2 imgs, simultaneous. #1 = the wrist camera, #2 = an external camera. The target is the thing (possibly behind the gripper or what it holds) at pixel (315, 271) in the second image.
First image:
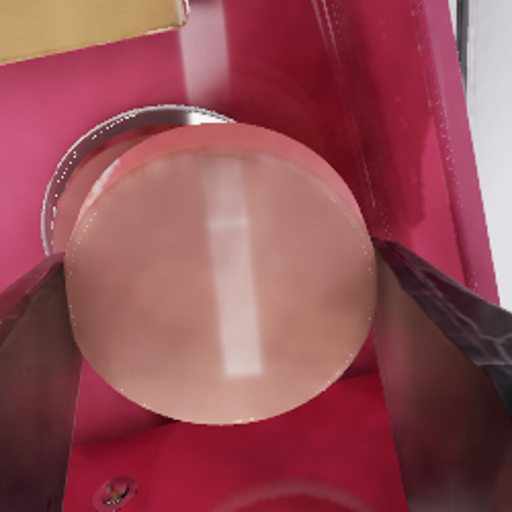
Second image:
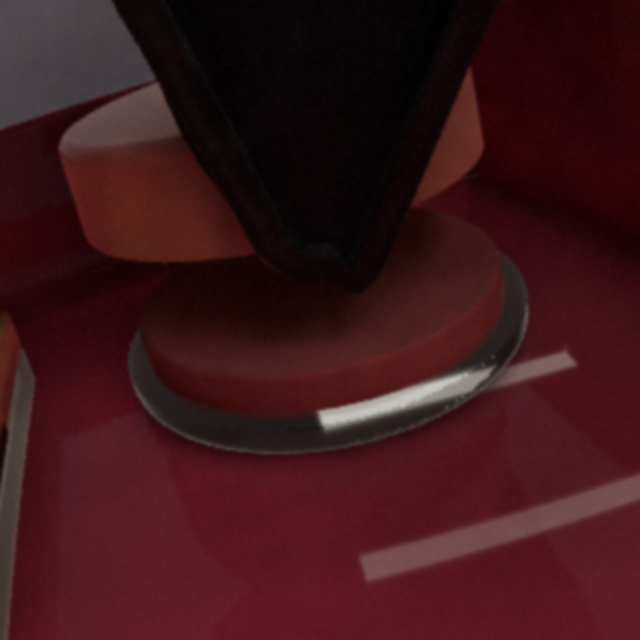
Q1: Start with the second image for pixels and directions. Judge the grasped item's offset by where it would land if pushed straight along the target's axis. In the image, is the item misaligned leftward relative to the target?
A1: Yes

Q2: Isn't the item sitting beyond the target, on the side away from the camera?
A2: Yes

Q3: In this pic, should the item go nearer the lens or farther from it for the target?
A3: Nearer
